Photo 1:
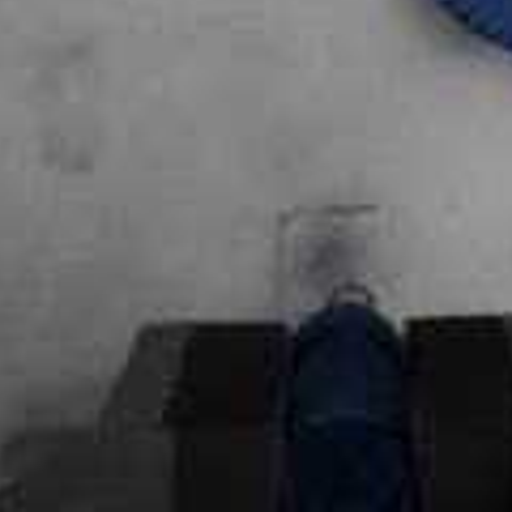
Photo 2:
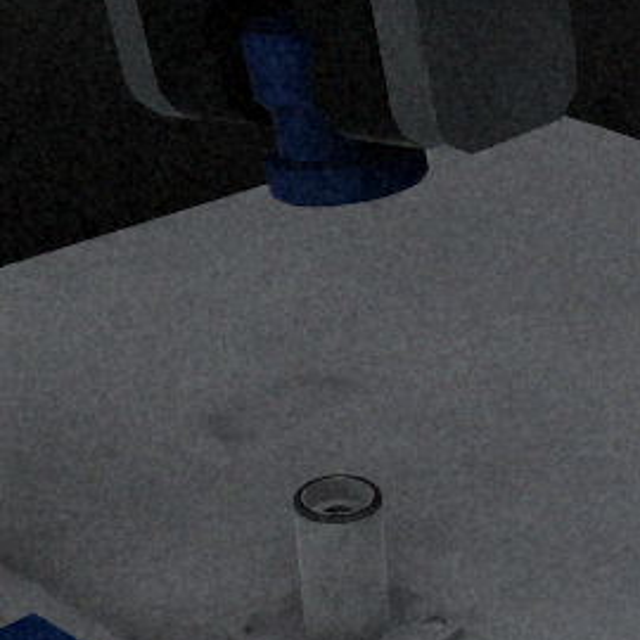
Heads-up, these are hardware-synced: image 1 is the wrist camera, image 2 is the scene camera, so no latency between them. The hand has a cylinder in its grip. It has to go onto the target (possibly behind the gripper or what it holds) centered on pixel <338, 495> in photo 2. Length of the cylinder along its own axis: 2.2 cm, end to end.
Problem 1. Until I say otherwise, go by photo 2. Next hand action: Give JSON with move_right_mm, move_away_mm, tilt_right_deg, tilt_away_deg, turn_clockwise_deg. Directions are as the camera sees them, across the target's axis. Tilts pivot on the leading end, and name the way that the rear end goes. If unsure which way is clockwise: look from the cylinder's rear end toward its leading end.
{"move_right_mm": -2.9, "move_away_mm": -10.4, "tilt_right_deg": 9, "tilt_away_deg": -6, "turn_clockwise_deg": 0}
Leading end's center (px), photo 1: (344, 368)
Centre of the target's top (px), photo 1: (350, 317)
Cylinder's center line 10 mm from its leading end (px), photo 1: (345, 436)
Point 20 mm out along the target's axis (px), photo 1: (381, 405)
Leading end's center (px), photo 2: (351, 184)
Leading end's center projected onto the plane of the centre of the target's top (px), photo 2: (365, 440)
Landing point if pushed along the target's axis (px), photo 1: (310, 256)
